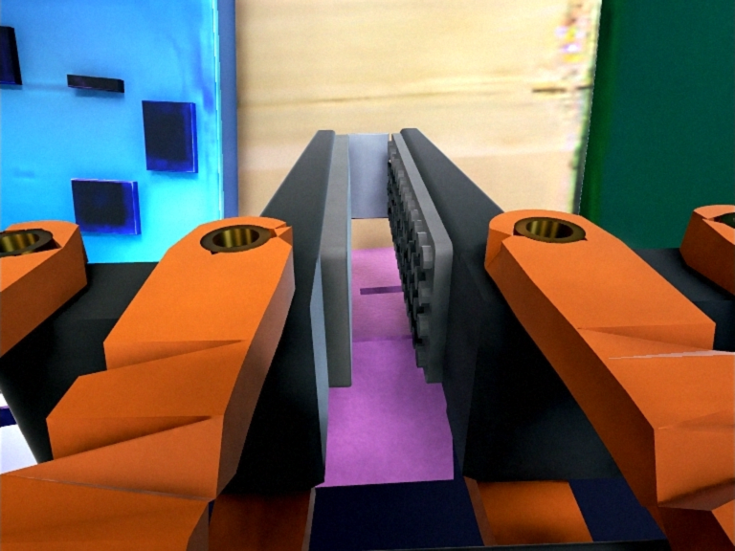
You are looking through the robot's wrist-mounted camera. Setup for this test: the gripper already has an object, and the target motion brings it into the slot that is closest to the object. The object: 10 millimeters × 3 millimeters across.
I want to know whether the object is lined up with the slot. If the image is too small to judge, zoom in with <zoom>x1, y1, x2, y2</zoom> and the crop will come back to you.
<zoom>250, 90, 500, 340</zoom>
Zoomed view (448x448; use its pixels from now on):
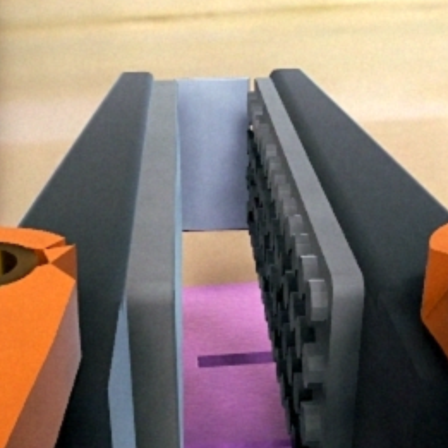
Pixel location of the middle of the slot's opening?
(240, 359)
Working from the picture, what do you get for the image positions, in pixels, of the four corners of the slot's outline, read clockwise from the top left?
(197, 356), (283, 350), (286, 361), (196, 368)
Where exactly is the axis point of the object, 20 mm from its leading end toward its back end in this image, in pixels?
(211, 78)
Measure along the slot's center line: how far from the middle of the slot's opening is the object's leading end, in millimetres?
20.2 mm
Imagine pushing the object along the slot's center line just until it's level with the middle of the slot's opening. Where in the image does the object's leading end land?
(224, 369)
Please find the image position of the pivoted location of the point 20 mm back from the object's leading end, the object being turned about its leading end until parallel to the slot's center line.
(202, 78)
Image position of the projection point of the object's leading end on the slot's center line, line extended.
(231, 224)
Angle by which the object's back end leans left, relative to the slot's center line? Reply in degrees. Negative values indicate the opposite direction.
-3
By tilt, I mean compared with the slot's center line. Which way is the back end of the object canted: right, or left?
It's canted right.
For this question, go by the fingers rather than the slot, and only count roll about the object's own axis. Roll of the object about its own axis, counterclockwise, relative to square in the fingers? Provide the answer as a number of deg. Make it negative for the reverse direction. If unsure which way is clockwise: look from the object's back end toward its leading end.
1
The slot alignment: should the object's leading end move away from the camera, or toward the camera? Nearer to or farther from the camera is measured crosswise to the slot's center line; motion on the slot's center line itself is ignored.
Away
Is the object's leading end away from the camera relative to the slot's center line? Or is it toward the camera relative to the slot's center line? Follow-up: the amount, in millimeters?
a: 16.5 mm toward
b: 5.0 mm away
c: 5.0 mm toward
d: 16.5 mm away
c
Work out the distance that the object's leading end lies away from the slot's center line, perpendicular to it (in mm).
5.6 mm
